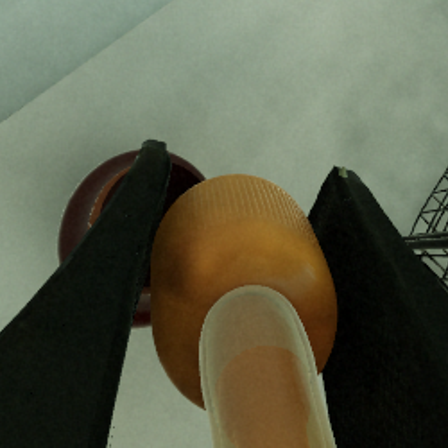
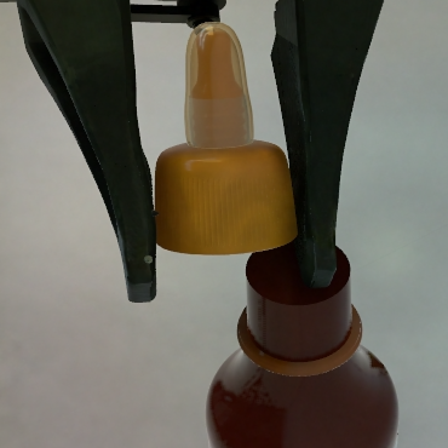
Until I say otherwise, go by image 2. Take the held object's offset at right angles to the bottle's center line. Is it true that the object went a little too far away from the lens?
Yes

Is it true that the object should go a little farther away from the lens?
No

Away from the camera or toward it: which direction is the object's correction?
Toward the camera.

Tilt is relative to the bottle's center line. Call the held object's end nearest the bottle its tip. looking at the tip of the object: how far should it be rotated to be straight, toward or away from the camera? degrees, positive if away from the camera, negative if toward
+27.7°

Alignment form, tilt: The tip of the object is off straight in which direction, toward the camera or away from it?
The tip is off straight by 27.7° toward the camera.

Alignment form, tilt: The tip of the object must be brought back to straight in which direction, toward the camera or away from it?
The tip must be brought back 27.7° away from the camera.

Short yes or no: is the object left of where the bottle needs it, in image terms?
Yes

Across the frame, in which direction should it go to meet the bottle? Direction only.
right
